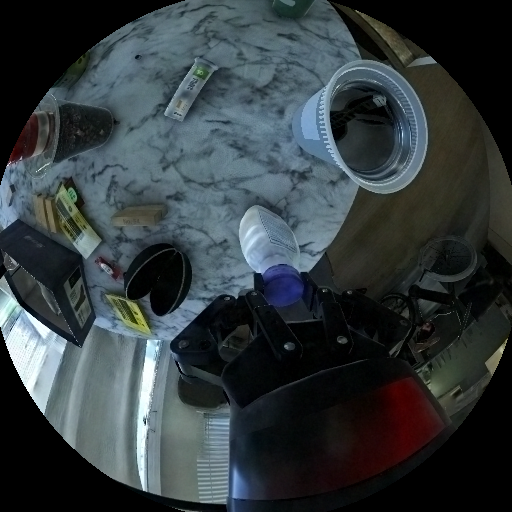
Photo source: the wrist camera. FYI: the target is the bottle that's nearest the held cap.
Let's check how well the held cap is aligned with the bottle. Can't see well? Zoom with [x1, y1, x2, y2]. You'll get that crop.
[220, 230, 320, 330]
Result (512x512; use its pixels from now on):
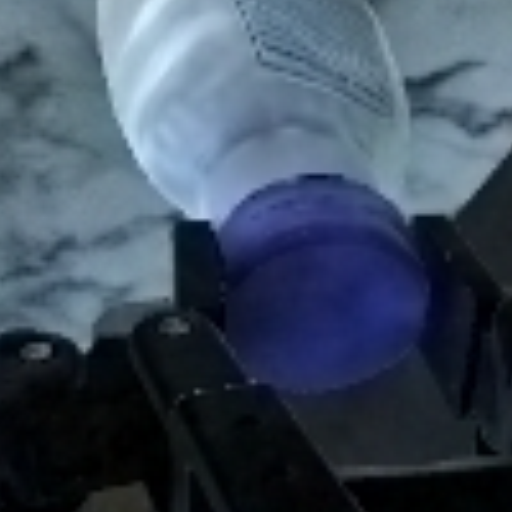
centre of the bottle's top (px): (306, 248)
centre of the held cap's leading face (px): (310, 264)
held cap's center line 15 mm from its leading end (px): (322, 322)
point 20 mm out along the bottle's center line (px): (327, 326)
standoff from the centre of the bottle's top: 4 mm
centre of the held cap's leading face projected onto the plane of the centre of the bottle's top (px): (306, 248)
